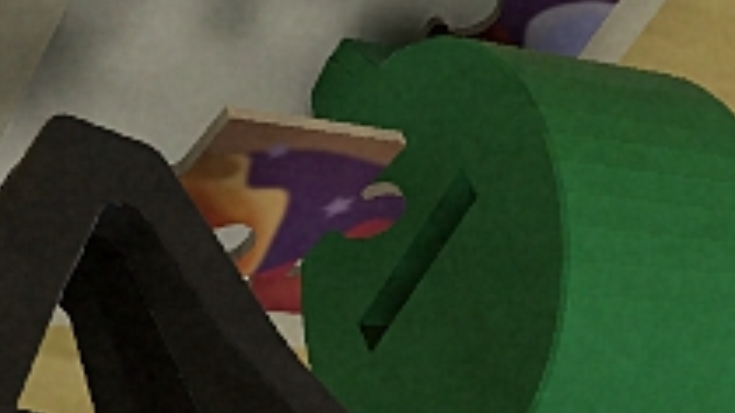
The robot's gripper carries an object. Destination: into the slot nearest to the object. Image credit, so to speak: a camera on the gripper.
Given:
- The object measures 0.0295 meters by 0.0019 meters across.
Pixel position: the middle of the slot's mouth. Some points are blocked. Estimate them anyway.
(415, 263)
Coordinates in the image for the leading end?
(395, 213)
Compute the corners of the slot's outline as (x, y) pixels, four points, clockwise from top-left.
(462, 166), (478, 196), (370, 354), (357, 323)
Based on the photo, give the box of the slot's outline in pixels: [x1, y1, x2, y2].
[357, 166, 478, 354]
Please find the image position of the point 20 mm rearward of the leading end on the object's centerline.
(287, 202)
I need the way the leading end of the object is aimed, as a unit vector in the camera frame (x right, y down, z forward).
[0.75, 0.14, 0.64]
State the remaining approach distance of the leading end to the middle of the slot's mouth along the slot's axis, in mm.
6.6 mm
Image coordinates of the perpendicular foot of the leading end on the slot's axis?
(376, 260)
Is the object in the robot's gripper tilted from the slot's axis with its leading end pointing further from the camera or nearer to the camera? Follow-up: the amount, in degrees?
Further, 11°
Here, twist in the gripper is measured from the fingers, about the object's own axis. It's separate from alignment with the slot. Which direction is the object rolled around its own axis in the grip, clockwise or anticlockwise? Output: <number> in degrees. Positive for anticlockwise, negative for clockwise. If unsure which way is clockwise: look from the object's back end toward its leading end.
0
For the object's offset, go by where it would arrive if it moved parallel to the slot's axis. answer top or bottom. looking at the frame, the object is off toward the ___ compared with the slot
top
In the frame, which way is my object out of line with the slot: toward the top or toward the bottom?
top
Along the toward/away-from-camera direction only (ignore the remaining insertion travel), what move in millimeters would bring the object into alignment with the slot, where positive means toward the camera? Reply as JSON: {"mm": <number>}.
{"mm": -4.0}
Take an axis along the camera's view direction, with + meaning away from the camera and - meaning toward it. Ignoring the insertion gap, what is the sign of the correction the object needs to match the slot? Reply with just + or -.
+
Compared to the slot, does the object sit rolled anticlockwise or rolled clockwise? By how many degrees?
Clockwise, 5°
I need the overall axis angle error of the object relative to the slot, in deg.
11°
